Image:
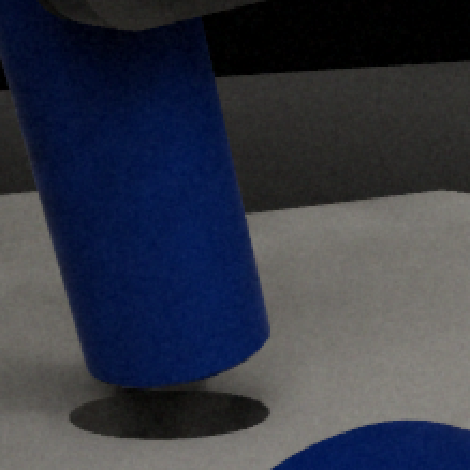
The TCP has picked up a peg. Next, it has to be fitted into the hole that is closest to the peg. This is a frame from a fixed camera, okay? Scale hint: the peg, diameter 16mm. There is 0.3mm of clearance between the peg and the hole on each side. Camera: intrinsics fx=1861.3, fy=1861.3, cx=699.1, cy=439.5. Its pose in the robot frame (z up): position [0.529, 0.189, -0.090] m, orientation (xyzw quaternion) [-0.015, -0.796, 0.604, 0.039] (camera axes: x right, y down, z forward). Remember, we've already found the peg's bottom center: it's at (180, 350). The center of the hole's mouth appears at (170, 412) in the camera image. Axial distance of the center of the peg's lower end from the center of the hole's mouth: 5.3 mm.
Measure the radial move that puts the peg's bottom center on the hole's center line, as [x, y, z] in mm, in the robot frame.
[0.7, 1.4, 0.0]
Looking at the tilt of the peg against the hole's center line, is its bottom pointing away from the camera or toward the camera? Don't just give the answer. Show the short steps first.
If it were straight, the peg would be seen about 77° from end-on
It's seen about 68° from end-on
Its top leans 77 - 68 = 9° toward the camera, so its bottom points away from the camera
Final answer: Away
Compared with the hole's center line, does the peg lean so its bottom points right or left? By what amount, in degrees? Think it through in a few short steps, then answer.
Bottom at (180, 350)
20 mm back along its center line: (126, 133)
If it were straight, that would be at (173, 121)
The difference has a component of 46.9 px left
At about 12.38 px/mm, that's 46.9 / 12.38 = 3.8 mm
Its top leans asin(3.8 / 20) = 11° that way, so its bottom points right
Final answer: 11° right
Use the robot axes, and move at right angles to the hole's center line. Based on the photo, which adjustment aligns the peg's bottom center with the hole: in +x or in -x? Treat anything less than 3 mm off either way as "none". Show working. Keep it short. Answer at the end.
Move right ≈ -1.0 mm, along [-0.98, -0.20, 0.00]
Move away from the camera ≈ -1.2 mm, along [0.20, -0.98, 0.00]
x: -1.0 × -0.98 + -1.2 × 0.2 = 0.7 mm
Final answer: none
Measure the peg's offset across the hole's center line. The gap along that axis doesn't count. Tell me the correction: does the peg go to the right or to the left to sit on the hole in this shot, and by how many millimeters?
To the left, 1.0 millimeters
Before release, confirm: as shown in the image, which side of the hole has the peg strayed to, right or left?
Right
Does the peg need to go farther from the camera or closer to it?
Closer to the camera, by 1.2 mm.
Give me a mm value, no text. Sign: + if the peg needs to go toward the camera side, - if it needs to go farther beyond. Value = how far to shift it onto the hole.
1.2
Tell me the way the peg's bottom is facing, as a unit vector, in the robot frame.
[-0.15, -0.20, -0.97]
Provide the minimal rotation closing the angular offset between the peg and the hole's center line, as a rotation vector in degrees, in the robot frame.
[11, -9, 0]
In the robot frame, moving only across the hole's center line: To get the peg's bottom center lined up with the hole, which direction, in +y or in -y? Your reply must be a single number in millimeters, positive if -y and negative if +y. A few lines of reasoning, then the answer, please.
Move right ≈ -1.0 mm, along [-0.98, -0.20, 0.00]
Move away from the camera ≈ -1.2 mm, along [0.20, -0.98, 0.00]
y: -1.0 × -0.2 + -1.2 × -0.98 = 1.4 mm
Final answer: -1.4
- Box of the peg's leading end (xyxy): [88, 313, 271, 391]
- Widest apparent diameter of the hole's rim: 198 px
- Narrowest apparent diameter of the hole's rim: 49 px
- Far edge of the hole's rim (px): (170, 388)
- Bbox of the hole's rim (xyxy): [69, 389, 267, 438]
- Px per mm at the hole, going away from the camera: 2.9
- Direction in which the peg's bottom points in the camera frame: [0.10, 0.88, 0.46]
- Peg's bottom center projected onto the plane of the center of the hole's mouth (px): (182, 408)
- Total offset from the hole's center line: 1.6 mm
